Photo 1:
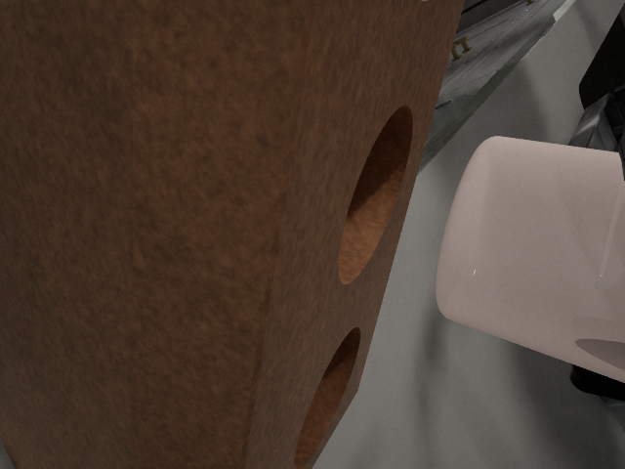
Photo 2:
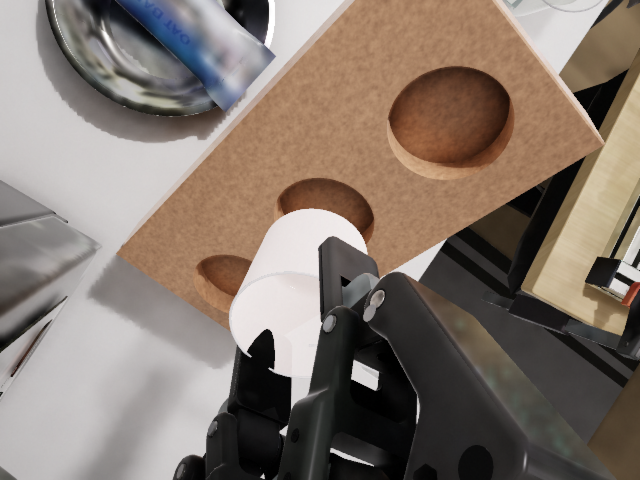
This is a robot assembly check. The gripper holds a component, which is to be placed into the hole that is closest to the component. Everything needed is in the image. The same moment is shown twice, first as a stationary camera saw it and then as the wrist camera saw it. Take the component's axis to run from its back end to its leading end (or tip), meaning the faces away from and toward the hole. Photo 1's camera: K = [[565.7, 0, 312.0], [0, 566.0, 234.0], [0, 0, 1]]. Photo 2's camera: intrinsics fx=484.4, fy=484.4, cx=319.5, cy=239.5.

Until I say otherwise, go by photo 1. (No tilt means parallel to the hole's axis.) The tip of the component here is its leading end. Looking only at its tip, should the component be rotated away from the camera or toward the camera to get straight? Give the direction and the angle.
Toward the camera, 7°

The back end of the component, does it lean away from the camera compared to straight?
No

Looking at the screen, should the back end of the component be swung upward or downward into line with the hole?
downward

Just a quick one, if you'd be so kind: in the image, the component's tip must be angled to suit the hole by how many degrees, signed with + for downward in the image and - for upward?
-5°

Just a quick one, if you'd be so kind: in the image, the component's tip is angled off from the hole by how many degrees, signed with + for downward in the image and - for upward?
+5°
